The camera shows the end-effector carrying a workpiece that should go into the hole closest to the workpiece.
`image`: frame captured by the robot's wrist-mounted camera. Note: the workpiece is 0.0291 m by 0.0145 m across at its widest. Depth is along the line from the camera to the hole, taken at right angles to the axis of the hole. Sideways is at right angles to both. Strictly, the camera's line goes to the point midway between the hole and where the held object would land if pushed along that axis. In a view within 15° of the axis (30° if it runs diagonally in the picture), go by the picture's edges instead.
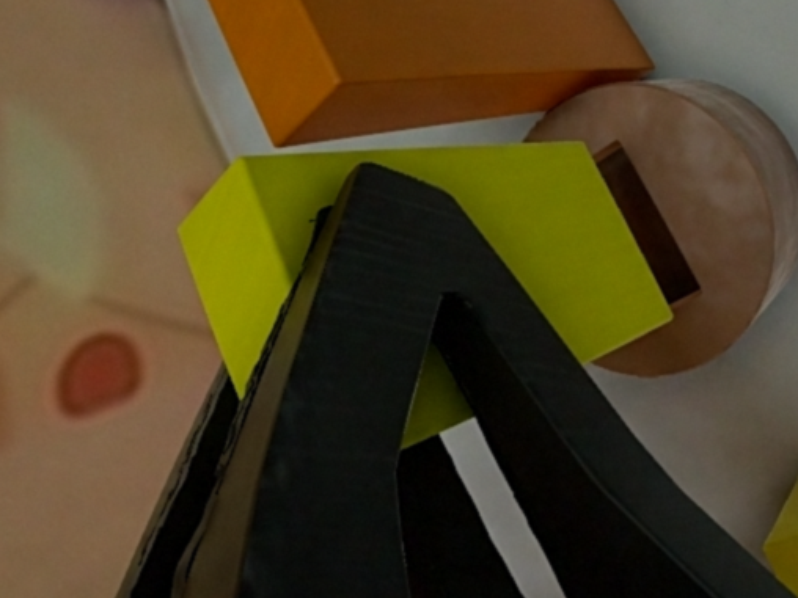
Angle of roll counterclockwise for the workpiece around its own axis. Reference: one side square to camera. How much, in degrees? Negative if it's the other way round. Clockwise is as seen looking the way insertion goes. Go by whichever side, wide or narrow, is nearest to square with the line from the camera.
14
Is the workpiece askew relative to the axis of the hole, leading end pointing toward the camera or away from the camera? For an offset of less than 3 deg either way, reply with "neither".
neither
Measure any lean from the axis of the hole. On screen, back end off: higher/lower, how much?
Higher, 5°
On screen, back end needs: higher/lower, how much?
Lower, 5°
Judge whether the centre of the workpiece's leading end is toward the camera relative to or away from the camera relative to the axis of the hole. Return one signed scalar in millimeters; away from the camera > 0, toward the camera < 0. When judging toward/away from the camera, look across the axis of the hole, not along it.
-4.7
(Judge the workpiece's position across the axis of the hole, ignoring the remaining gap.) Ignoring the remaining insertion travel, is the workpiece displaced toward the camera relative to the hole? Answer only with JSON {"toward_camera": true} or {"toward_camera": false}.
{"toward_camera": true}
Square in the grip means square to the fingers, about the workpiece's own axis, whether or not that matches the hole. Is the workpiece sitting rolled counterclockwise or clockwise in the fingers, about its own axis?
clockwise
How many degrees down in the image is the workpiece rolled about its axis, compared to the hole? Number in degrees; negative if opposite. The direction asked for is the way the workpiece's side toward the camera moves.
-1
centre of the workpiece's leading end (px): (592,249)
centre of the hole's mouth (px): (626,235)
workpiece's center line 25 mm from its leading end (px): (489,276)
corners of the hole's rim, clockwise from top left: (552,181), (617,138), (703,293), (632,328)
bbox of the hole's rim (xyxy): [552, 138, 703, 328]
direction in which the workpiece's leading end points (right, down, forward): [0.64, -0.07, 0.76]
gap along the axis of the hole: 20.6 mm
